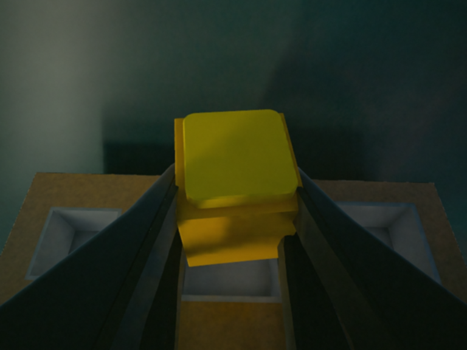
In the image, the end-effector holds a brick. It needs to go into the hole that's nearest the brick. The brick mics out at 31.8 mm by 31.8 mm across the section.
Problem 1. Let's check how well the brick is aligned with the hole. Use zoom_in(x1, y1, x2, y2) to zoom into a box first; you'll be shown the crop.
zoom_in(110, 100, 360, 350)
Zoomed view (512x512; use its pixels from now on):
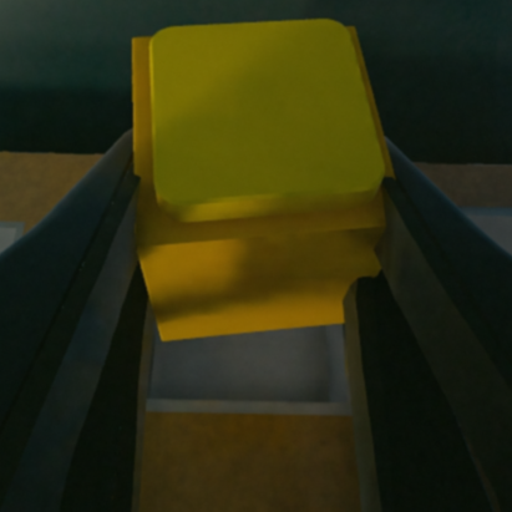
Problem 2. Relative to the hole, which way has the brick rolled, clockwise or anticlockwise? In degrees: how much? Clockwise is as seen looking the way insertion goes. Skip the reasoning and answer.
7.3° anticlockwise
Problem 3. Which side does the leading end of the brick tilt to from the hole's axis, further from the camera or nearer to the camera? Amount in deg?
0.4° further
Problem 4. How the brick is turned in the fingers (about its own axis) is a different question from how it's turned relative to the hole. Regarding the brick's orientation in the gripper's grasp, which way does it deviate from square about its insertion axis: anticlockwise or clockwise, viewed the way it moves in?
Anticlockwise
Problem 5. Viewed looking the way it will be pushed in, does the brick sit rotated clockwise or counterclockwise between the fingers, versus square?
counterclockwise
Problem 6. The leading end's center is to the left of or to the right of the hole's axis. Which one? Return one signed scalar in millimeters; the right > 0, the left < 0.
0.3
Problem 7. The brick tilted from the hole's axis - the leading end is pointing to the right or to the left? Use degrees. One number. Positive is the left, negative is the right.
1.1
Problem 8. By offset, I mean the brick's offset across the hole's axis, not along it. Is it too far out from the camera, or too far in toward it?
Too far out from the camera, 6.1 mm.
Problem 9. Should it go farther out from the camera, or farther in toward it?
Farther in toward the camera, 6.1 mm.
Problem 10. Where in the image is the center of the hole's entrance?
(243, 297)
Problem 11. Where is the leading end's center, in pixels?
(247, 244)
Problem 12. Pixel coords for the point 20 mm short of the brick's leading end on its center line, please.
(252, 191)
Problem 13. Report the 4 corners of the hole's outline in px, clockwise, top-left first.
(154, 207), (335, 211), (347, 402), (133, 398)
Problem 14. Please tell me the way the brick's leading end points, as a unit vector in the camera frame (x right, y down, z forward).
[-0.05, 0.53, 0.85]
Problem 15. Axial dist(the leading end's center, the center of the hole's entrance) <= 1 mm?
no
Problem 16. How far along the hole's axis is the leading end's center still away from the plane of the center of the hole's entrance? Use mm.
10.6 mm
